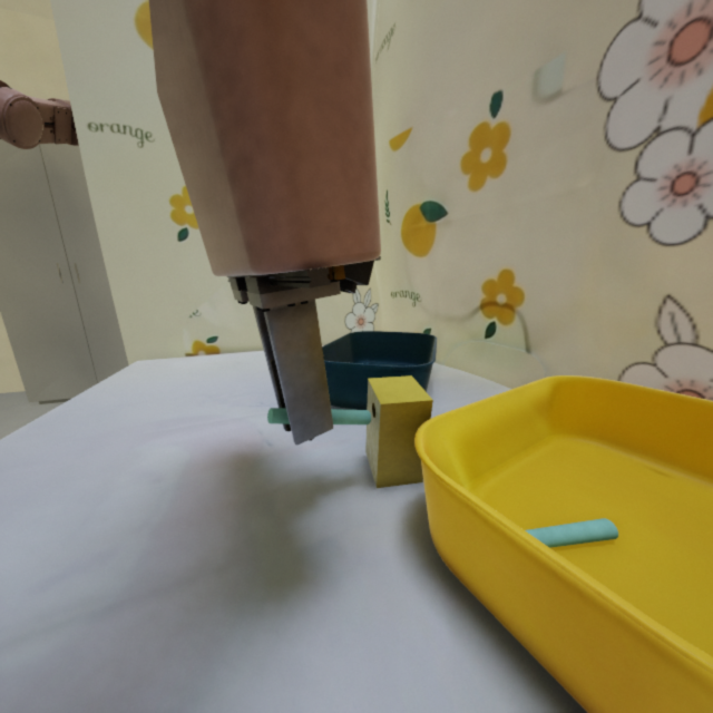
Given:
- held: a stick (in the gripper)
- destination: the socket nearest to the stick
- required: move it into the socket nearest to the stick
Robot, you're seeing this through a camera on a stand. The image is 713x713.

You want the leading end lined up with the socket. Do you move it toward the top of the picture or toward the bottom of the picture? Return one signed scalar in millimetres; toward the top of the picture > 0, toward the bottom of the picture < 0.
+4.8
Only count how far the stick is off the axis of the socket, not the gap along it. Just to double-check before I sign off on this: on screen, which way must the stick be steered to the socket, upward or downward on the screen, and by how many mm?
Upward, 4.8 mm
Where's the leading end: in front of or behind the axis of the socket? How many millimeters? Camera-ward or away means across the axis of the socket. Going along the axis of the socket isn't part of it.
Hard to tell from this view: somewhere between 8.0 mm in front and 9.0 mm behind. A closer look or another angle would help.
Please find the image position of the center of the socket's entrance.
x=373, y=410
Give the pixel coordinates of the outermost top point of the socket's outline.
x=373, y=402
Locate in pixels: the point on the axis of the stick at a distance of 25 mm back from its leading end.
x=338, y=417
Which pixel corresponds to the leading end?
x=367, y=417
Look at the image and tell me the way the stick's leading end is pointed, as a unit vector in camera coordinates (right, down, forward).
[0.81, 0.14, 0.57]
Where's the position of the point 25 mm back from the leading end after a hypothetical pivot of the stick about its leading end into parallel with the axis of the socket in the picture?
x=333, y=420
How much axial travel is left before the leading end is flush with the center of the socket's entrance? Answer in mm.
5.8 mm
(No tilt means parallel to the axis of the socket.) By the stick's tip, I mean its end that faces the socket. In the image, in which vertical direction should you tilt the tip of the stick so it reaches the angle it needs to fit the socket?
Up
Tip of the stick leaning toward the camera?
No
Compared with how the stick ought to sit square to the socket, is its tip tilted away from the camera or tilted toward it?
Away from the camera
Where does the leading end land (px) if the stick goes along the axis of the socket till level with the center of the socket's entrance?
x=374, y=416
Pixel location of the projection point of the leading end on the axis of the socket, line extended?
x=366, y=410
